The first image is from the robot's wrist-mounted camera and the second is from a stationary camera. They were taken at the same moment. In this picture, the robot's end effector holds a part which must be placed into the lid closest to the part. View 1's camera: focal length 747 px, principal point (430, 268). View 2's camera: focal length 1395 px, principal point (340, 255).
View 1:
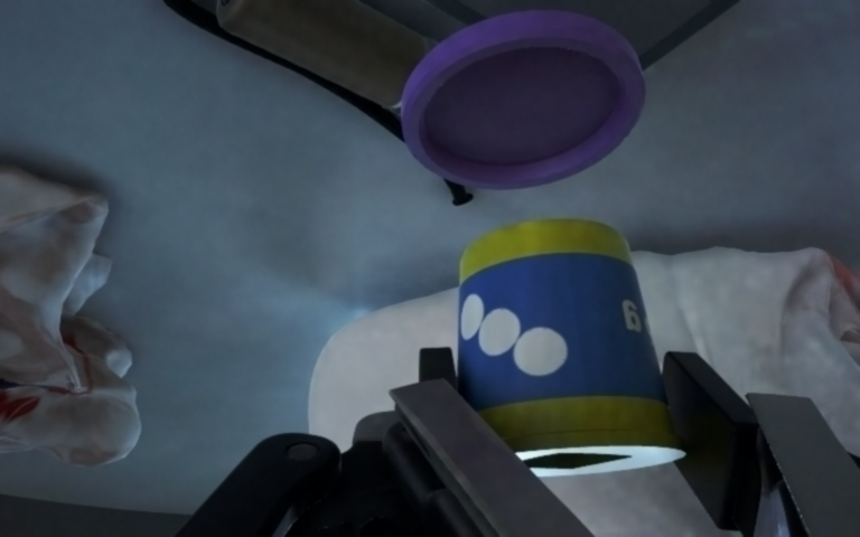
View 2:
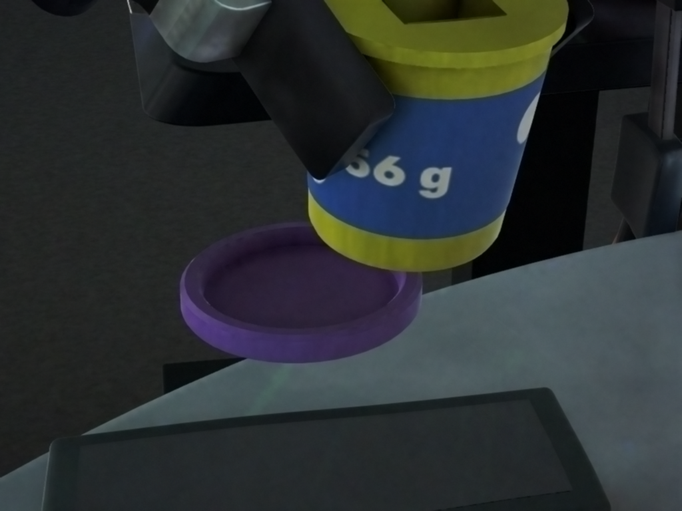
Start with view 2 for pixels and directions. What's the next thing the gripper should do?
Swing the part's rear end 4° left and 5° away from the camera, pivoting on its leading end. Move the part 21.1 mm left and 12.6 mm away from the camera. Then guide it straight in.
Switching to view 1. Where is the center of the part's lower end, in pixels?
(542, 252)
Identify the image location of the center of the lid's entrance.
(522, 122)
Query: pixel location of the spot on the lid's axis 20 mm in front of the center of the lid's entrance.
(533, 201)
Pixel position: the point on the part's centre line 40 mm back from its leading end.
(561, 428)
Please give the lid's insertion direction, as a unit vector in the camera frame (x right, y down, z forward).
[-0.06, -0.88, 0.47]
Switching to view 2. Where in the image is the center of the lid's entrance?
(300, 274)
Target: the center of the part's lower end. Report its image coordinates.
(404, 219)
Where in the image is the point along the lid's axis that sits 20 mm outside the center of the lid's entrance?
(297, 187)
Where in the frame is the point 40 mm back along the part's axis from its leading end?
(422, 29)
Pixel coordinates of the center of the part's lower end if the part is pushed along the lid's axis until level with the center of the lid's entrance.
(404, 302)
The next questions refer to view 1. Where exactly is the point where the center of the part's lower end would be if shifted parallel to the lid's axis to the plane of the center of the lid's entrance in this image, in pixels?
(532, 186)
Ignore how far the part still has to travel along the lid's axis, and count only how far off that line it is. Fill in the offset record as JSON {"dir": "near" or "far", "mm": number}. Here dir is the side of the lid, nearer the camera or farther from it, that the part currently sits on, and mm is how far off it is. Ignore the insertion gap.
{"dir": "far", "mm": 24.6}
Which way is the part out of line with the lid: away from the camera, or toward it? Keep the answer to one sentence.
It is out of line away from the camera.
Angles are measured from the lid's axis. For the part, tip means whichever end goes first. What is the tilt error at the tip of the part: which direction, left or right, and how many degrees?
Right, 2°
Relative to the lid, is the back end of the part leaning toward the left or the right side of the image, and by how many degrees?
Toward the left side, 2 degrees
